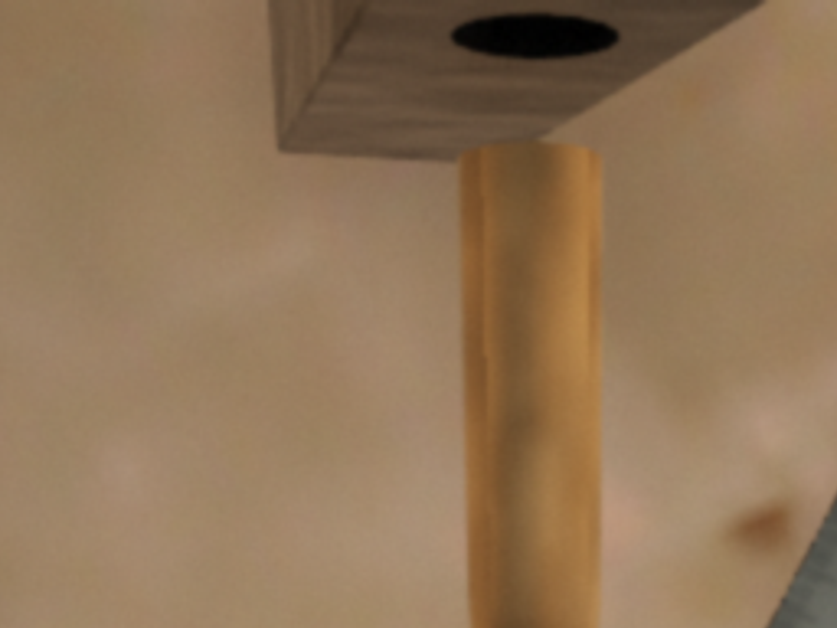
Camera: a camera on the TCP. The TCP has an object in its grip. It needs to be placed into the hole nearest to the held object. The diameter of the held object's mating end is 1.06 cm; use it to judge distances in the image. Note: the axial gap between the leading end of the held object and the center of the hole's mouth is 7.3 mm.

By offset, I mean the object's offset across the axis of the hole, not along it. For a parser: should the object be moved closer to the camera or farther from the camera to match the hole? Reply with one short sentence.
It should be moved closer to the camera.

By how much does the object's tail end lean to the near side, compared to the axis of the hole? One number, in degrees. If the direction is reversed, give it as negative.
4

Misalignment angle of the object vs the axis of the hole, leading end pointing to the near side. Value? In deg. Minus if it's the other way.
-4

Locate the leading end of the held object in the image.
[530, 160]

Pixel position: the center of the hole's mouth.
[535, 37]

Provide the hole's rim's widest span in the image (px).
170 px

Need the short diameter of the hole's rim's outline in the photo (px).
45 px

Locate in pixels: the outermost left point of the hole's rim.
[449, 37]

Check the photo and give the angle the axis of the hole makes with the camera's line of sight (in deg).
77 deg

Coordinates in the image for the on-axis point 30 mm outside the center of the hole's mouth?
[535, 479]

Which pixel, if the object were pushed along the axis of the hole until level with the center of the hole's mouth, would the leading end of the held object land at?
[529, 48]

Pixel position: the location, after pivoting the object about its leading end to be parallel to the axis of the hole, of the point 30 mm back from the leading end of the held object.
[531, 568]

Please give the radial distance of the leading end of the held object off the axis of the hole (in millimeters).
3 mm
